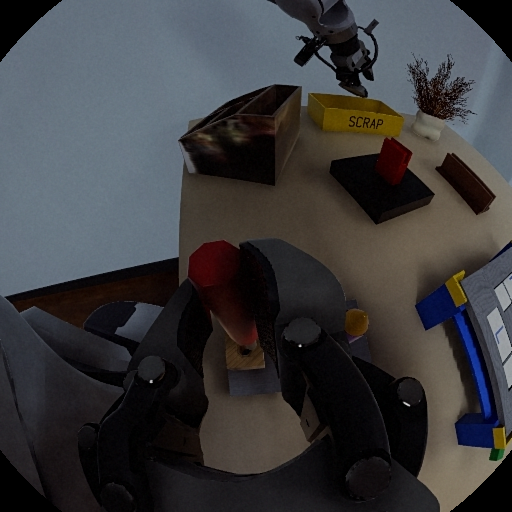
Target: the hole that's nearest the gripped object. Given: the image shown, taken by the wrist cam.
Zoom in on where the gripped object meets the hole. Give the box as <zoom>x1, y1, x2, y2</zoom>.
<zoom>200, 300, 300, 400</zoom>
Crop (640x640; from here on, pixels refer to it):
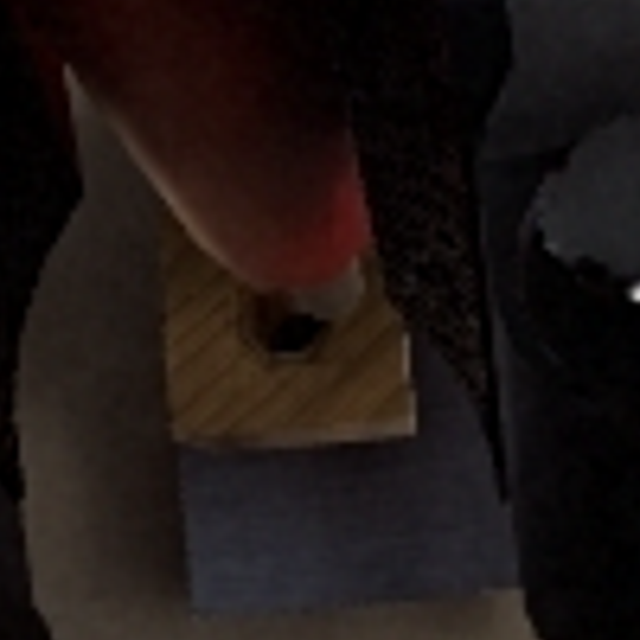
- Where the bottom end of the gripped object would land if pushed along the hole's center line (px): (330, 290)
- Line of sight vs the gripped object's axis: 14°
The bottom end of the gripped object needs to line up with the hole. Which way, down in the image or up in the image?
Down
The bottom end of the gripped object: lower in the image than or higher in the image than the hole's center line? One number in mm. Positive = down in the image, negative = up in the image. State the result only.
-3.1
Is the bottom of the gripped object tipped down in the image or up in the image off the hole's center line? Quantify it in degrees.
Down, 3°
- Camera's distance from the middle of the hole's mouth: 18.3 cm
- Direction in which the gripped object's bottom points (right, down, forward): [0.08, 0.58, 0.81]
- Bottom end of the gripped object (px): (329, 288)
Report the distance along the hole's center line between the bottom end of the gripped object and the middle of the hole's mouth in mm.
Hard to tell from nearly end-on: probably 0 to 18 mm. A look from the side would help.
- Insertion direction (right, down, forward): [0.05, 0.54, 0.84]
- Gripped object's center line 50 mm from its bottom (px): (274, 173)
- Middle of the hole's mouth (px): (280, 314)
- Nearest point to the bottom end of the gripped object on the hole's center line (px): (278, 311)
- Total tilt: 3°
